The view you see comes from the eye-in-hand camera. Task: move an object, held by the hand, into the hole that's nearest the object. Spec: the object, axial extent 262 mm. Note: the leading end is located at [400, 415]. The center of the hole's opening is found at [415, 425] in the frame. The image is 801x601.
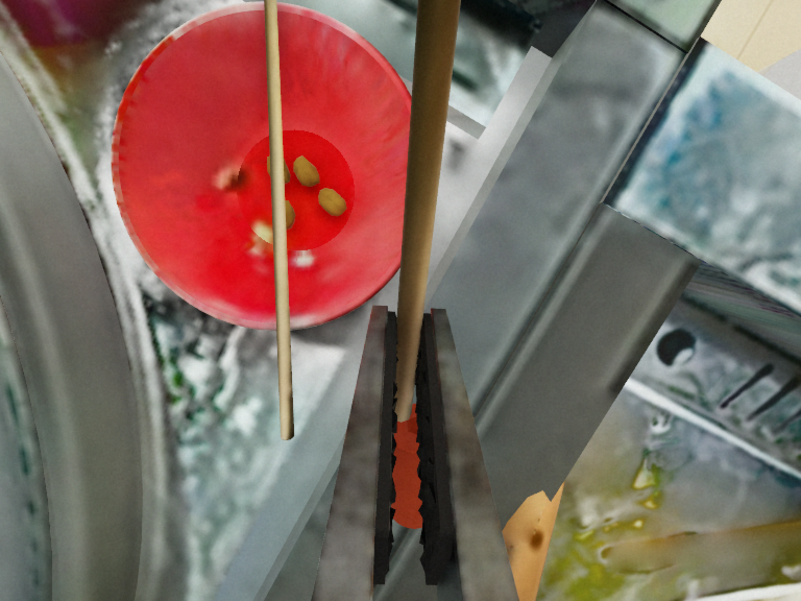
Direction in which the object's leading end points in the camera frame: [-0.05, 0.79, 0.61]
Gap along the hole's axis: 11.5 mm
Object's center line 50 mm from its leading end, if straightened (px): [401, 271]
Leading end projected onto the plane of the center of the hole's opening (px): [400, 440]

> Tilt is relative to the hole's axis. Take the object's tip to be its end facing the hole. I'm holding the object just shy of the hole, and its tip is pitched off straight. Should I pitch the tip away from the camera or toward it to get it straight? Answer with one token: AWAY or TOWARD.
TOWARD

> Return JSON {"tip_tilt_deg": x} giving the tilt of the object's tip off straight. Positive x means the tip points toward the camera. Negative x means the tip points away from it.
{"tip_tilt_deg": -11}

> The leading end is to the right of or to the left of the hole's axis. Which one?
Left

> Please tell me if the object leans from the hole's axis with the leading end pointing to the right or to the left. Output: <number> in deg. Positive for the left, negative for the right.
3

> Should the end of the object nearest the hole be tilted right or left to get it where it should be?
right

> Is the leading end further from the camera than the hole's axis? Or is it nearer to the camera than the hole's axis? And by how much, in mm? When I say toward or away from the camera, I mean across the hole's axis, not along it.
Nearer, 6.7 mm
